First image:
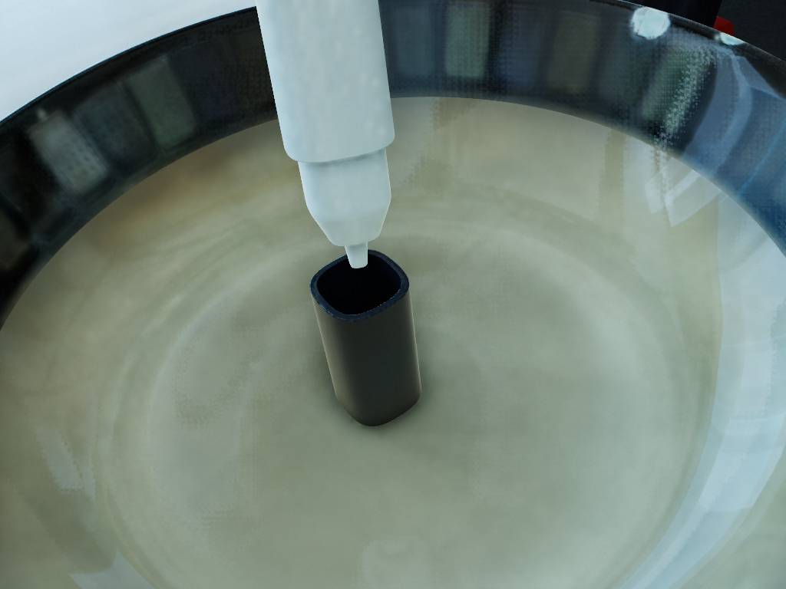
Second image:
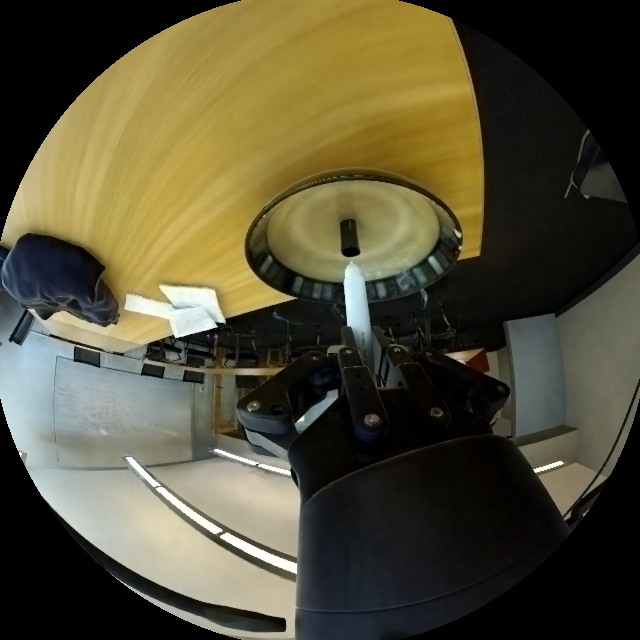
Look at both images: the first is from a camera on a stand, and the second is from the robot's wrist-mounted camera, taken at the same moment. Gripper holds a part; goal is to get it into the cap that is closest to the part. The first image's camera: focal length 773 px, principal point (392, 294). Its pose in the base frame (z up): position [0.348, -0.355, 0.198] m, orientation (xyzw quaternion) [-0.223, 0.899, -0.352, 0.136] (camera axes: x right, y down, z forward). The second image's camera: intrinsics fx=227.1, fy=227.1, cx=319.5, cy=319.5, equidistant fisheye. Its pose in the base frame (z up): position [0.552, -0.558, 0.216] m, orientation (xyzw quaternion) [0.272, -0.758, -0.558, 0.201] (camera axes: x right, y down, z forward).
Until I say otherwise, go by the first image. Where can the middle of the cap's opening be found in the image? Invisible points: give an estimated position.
(358, 283)

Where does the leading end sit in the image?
(359, 266)

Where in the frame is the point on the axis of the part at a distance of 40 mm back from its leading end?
(324, 48)

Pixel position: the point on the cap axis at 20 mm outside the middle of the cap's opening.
(345, 203)

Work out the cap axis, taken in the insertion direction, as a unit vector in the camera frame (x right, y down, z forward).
[0.09, 0.69, 0.72]

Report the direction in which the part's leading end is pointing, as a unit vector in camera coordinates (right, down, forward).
[0.11, 0.83, 0.55]

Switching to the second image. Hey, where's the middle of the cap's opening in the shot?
(350, 252)

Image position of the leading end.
(351, 261)

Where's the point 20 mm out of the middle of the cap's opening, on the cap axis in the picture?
(352, 270)

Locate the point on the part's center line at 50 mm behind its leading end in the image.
(356, 305)

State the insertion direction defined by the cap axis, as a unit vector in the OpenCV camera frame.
[0.00, -0.95, 0.30]

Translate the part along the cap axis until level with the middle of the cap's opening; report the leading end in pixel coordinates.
(350, 254)

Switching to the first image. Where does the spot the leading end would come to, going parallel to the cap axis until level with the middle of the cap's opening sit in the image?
(364, 298)

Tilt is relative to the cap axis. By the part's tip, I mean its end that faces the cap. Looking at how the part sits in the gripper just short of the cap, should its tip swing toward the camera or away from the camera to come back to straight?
Its tip should swing 12° away from the camera.

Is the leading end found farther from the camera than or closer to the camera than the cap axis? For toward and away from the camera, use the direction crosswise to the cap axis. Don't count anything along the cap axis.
Closer

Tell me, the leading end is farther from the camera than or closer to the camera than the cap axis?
Closer

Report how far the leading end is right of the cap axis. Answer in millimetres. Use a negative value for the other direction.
0.6

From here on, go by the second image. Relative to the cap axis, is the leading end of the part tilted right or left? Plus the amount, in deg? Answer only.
Left, 2 degrees

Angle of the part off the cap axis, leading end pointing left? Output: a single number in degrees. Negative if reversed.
2

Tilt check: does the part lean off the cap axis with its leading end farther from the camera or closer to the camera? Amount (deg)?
Farther, 12 degrees

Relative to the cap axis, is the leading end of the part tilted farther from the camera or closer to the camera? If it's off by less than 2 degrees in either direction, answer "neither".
Farther
